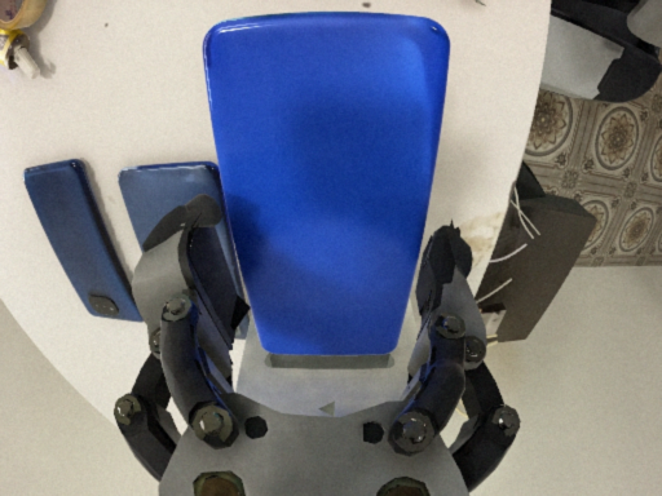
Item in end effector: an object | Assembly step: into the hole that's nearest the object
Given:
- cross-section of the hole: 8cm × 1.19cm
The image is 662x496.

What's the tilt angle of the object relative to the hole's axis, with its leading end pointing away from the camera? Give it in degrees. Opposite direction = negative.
1
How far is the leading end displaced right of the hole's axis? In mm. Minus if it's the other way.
-0.4
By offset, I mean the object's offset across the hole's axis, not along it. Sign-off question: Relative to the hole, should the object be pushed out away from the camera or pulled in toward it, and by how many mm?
Out away from the camera, 1.7 mm
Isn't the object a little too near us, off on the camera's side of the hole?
Yes
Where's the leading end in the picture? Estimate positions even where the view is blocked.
[328, 352]
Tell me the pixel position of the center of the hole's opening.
[329, 360]
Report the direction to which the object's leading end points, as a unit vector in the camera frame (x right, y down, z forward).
[0.00, 0.79, 0.62]
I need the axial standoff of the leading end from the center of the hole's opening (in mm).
12.1 mm
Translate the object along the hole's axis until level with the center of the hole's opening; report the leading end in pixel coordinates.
[328, 363]
